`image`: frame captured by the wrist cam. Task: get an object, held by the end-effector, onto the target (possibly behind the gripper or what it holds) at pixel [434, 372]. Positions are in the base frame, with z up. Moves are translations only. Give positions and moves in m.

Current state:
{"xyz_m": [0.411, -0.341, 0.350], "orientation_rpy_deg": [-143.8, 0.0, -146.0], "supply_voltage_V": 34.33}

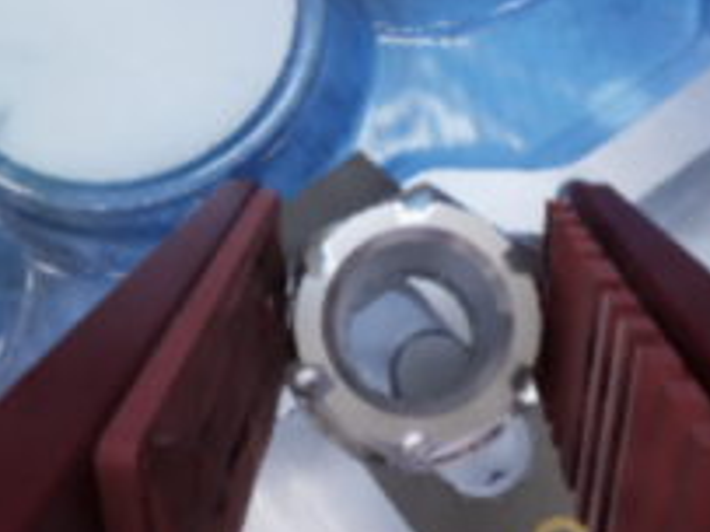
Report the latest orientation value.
[-143.8, 0.0, -146.0]
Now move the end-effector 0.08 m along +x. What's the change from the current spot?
[0.080, 0.000, 0.000]
